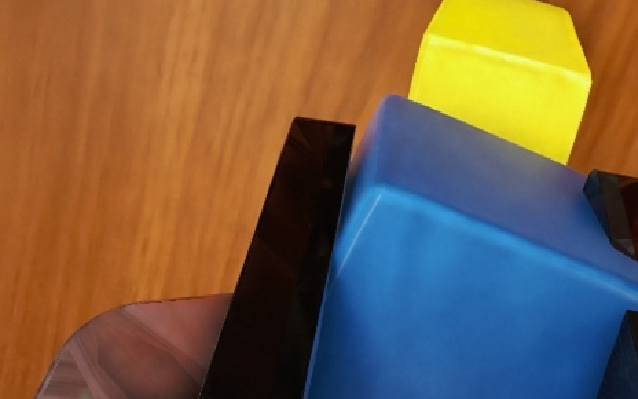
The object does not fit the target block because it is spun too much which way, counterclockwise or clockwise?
clockwise

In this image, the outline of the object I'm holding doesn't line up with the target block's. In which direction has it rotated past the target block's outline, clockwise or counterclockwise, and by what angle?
Clockwise, 12°.

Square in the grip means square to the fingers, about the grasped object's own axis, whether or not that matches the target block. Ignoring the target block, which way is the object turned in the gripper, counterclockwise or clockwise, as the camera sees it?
It's turned clockwise in the gripper.

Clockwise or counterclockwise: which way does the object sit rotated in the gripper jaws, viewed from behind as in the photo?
Clockwise

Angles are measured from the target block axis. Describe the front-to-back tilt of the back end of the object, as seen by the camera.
Leaning toward the camera

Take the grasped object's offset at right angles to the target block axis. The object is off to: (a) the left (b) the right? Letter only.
a

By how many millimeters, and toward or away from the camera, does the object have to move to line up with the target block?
3.6 mm toward the camera.

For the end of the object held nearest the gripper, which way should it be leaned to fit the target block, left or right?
left
